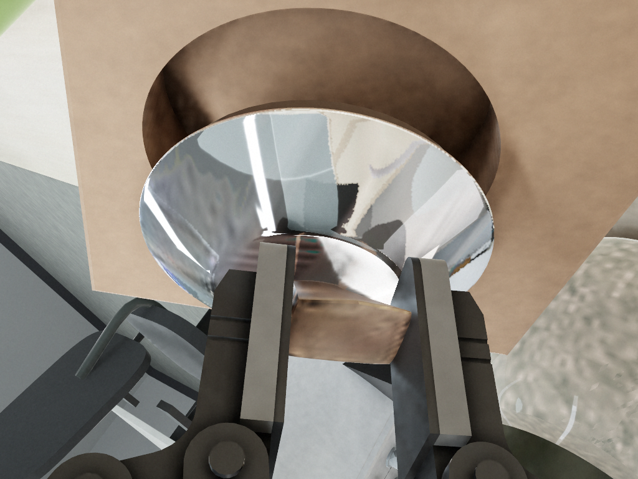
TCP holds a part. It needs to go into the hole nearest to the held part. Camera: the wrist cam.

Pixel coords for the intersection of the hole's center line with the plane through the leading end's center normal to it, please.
(316,193)

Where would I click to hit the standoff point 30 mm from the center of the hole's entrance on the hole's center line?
(308,265)

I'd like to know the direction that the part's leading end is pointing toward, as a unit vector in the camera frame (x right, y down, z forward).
[0.07, -0.78, 0.62]

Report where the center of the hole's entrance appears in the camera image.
(319,160)

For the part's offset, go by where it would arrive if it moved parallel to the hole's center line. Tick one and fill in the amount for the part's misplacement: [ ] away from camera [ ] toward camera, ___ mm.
Away from camera, 8.7 mm

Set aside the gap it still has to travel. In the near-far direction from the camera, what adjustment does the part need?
Move it nearer the camera.

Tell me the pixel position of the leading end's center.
(317,218)

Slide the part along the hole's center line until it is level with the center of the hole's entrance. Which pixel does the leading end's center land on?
(320,185)

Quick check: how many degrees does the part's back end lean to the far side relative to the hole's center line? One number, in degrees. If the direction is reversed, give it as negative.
-1

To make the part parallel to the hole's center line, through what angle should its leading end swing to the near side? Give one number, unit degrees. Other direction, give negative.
1

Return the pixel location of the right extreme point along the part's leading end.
(469,233)

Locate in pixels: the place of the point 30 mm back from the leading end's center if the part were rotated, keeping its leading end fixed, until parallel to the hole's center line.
(306,330)
